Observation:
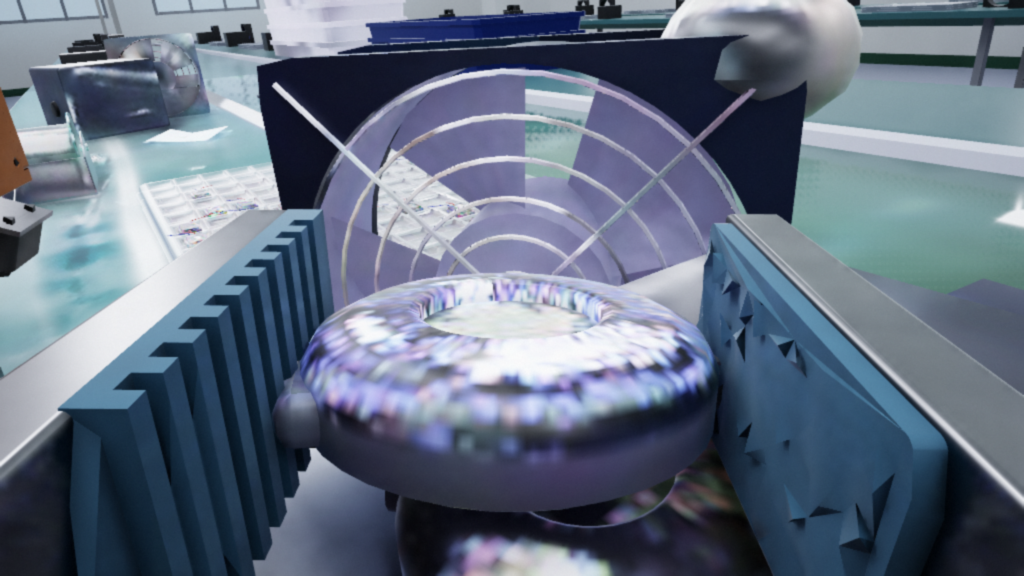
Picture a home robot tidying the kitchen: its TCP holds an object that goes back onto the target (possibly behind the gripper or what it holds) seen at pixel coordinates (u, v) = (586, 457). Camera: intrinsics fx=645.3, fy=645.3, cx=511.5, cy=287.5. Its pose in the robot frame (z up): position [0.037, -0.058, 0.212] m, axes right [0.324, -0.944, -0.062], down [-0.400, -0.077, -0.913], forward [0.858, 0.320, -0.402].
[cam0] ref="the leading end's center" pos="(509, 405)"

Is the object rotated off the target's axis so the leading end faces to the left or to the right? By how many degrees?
Left, 4.3°

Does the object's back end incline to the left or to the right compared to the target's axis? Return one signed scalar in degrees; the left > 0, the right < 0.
-4.3

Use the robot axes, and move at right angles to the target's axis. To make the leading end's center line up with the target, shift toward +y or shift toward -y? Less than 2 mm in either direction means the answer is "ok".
-y

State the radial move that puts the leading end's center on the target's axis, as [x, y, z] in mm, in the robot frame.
[0.4, -8.9, 0.0]

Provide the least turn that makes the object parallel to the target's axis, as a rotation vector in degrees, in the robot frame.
[-1, -10, 0]

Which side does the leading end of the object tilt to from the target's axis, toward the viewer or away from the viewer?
Toward

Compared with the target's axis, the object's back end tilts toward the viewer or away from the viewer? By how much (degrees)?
Away, 8.6°

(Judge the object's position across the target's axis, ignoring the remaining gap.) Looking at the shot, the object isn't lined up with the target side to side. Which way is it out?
Left

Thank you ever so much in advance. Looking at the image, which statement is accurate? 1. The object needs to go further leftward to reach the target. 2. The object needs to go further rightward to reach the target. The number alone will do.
2

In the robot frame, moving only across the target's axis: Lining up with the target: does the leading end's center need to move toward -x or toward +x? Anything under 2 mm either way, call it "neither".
neither

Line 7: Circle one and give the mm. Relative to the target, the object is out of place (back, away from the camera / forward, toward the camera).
Back, away from the camera, 2 mm

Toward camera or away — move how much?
2 mm toward the camera.

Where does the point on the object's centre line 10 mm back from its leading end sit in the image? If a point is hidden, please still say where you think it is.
(510, 322)

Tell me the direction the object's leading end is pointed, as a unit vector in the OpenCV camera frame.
[-0.02, 0.96, 0.26]

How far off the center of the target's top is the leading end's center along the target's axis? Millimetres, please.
6 mm

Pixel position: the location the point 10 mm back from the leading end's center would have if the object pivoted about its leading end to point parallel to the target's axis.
(503, 328)

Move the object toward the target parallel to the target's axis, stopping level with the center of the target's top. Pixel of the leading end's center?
(512, 447)
